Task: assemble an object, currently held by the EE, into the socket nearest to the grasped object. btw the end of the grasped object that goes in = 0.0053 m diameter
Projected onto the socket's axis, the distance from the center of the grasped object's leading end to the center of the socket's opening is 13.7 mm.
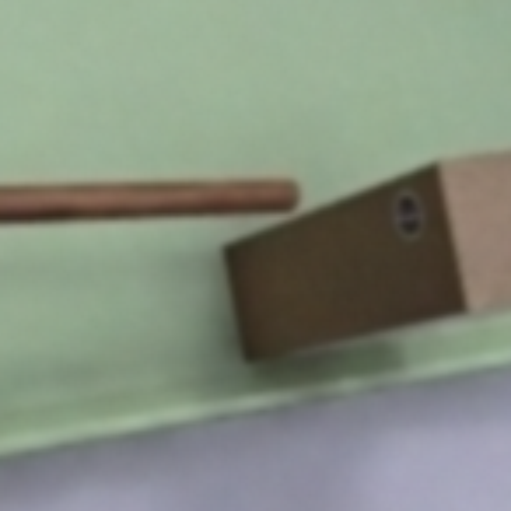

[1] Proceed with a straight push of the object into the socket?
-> Not yet. Tilt the object's rear end 5.7° down in the image, pivoting on its leading end. Shift the object 5.4 mm down in the image and 8.0 mm closer to the camera. Then guide it straight in.
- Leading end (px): (294, 195)
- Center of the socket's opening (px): (408, 215)
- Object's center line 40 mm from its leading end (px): (42, 203)
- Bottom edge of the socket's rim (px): (411, 236)
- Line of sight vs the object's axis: 60.5°
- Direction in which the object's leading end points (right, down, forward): [0.95, -0.06, 0.32]
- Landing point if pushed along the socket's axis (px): (374, 183)
